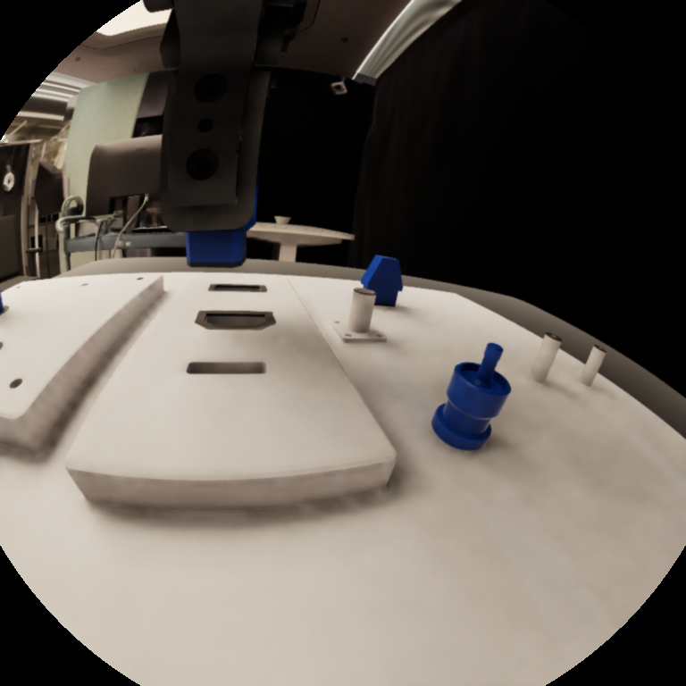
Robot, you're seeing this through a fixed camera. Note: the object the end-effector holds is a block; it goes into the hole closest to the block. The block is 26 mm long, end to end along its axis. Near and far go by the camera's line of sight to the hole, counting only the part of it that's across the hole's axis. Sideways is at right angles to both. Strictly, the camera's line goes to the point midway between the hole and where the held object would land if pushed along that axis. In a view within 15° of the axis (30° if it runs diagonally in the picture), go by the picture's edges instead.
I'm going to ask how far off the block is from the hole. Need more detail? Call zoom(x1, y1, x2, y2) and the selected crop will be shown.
zoom(140, 210, 300, 370)
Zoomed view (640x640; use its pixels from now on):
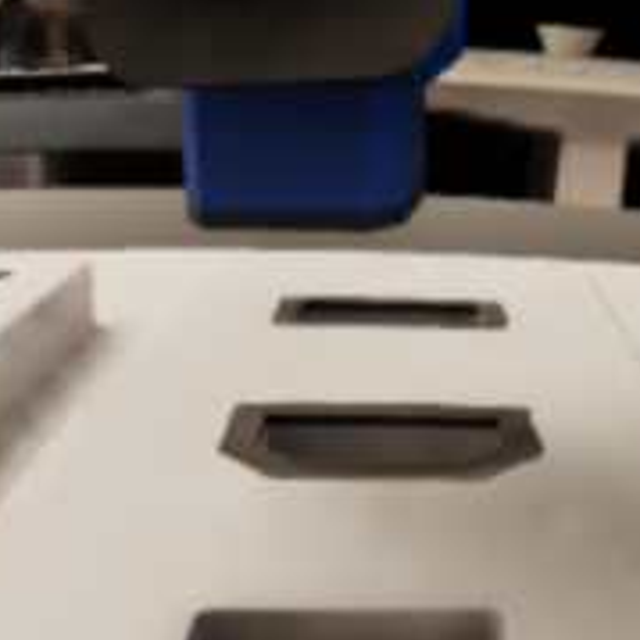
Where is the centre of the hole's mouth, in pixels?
(377, 437)
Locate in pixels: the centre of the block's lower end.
(301, 212)
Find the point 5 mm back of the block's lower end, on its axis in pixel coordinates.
(299, 144)
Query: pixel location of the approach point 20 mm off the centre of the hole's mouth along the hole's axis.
(389, 160)
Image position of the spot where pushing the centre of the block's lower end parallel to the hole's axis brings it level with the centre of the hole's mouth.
(298, 423)
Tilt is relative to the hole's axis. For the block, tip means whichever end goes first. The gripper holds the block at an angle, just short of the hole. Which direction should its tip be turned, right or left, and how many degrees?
Left, 5 degrees
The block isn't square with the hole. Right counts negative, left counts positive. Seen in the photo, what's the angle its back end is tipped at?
5°
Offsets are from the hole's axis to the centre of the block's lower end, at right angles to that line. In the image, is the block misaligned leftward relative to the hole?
Yes
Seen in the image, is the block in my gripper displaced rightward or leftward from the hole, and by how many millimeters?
Leftward, 6.0 mm
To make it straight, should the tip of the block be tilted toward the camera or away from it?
The tip should be tilted 8° toward the camera.
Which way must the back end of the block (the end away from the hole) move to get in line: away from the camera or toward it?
Away from the camera
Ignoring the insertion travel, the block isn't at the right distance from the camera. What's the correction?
Bring it closer to the camera.
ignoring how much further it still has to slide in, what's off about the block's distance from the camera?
it's too far
